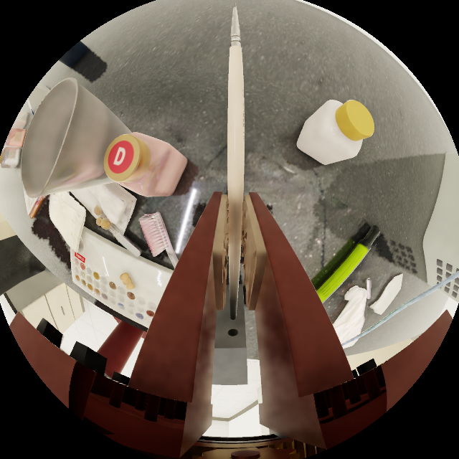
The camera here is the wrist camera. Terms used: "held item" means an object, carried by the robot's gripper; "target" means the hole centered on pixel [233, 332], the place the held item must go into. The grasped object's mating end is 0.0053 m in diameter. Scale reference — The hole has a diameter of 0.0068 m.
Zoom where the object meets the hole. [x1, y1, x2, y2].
[180, 250, 280, 350]
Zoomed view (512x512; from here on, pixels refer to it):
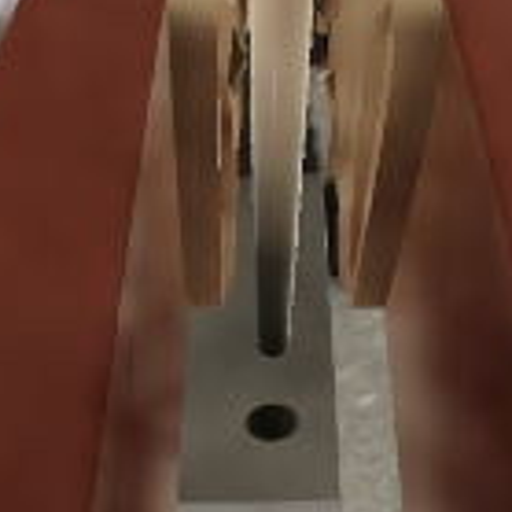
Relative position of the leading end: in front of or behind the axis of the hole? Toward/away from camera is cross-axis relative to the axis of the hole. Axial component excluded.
Behind
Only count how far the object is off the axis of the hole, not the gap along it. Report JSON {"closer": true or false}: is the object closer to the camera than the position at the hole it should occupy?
{"closer": false}
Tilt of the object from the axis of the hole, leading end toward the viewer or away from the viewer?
Away
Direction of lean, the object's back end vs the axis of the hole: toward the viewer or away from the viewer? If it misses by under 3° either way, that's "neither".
Toward
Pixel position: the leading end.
(272, 350)
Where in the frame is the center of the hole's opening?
(272, 422)
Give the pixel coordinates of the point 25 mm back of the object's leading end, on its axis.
(275, 229)
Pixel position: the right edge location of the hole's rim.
(299, 419)
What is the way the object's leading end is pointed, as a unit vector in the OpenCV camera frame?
[0.00, 0.91, 0.42]
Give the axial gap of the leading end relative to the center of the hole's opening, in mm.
4.7
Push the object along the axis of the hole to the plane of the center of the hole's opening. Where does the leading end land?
(274, 374)
